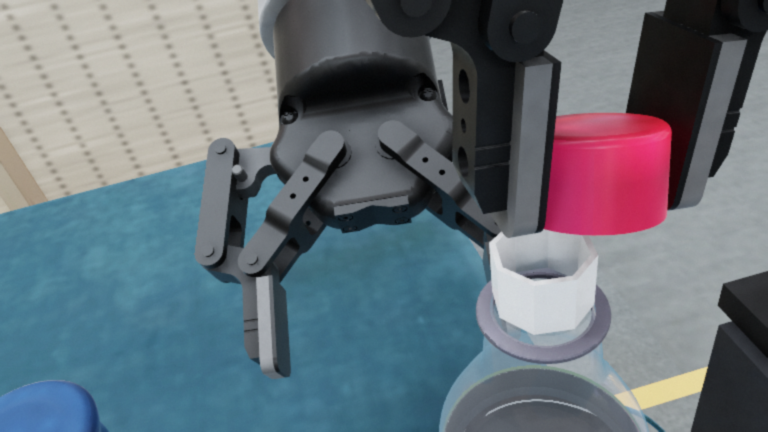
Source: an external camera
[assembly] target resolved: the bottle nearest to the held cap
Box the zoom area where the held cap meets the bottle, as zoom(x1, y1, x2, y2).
zoom(408, 0, 768, 360)
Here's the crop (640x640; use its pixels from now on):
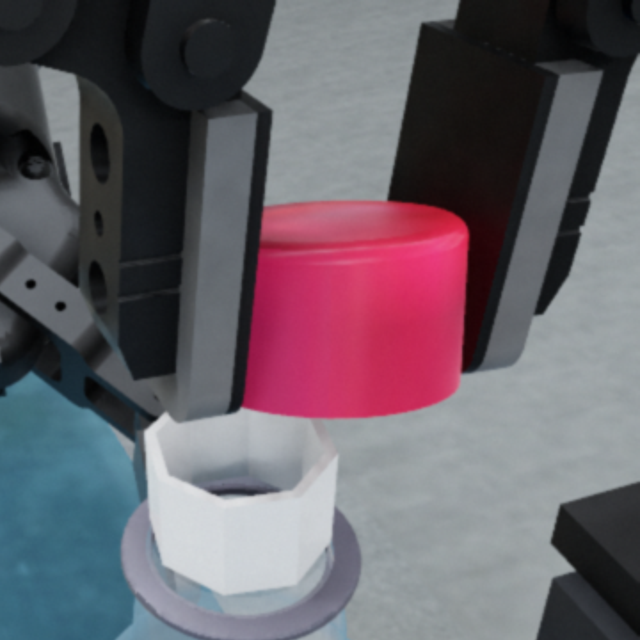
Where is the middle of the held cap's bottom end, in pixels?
[325, 375]
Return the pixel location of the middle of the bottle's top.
[238, 442]
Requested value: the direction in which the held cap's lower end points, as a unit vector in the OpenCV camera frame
[0.09, 0.95, 0.31]
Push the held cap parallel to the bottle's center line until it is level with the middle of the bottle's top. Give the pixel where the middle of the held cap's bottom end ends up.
[320, 445]
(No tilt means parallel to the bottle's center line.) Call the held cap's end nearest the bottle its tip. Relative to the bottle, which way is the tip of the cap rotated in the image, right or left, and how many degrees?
Right, 2 degrees
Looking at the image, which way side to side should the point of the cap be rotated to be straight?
Left
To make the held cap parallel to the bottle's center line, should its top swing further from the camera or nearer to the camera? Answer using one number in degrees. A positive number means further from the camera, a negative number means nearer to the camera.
-20
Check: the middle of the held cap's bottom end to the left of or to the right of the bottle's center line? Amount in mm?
Right, 10 mm
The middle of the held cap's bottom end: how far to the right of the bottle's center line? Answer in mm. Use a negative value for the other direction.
10
